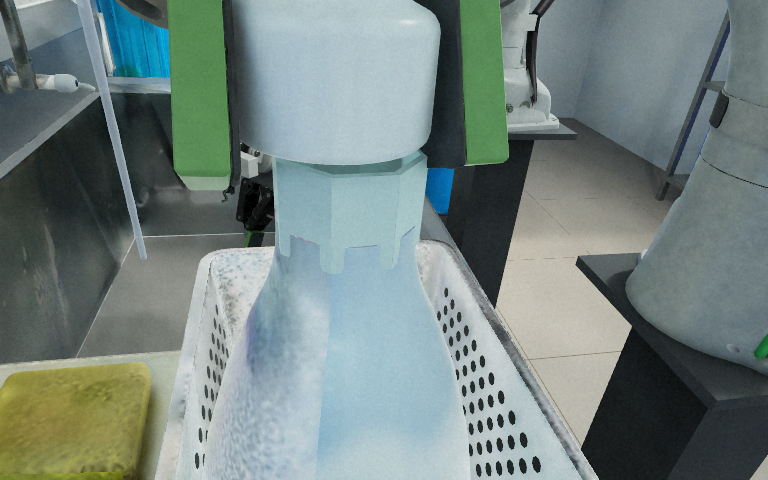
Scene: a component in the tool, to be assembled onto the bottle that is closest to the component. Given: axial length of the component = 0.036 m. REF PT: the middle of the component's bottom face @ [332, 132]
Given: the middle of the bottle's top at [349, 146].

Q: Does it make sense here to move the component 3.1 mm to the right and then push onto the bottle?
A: Yes. It's already straight, so go ahead.
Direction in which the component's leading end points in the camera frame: [-0.07, 0.86, 0.51]
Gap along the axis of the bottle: 2.7 mm
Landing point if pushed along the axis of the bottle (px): [332, 146]
